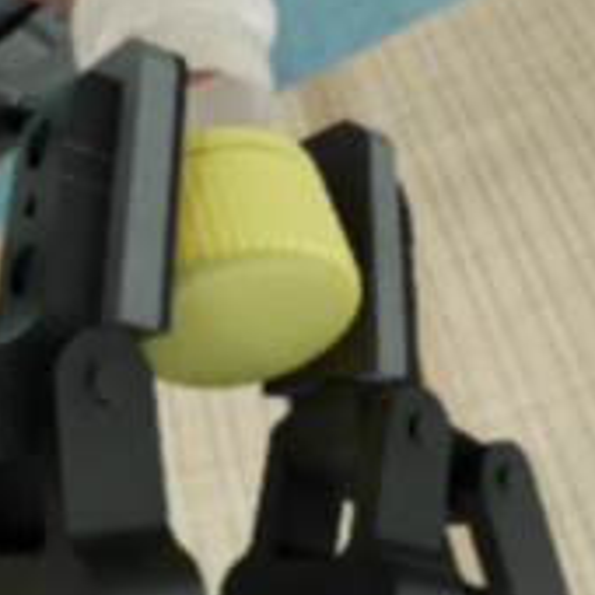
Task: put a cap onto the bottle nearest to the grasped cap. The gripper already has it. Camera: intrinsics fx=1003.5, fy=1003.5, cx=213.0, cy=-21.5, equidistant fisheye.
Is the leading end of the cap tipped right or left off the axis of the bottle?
Left
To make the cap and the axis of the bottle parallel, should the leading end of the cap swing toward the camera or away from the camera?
Toward
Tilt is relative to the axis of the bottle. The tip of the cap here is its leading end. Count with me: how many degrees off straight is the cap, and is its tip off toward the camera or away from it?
4 degrees, away from the camera.
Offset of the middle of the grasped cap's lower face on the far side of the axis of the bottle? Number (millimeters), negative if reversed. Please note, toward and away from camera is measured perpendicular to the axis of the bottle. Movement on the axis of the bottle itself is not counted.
-0.3
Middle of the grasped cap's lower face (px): (210, 205)
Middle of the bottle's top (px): (192, 121)
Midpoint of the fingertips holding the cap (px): (229, 151)
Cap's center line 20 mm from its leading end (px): (245, 320)
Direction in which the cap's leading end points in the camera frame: [-0.22, -0.56, 0.80]
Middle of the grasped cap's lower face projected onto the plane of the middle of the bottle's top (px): (192, 119)
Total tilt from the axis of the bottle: 5 degrees
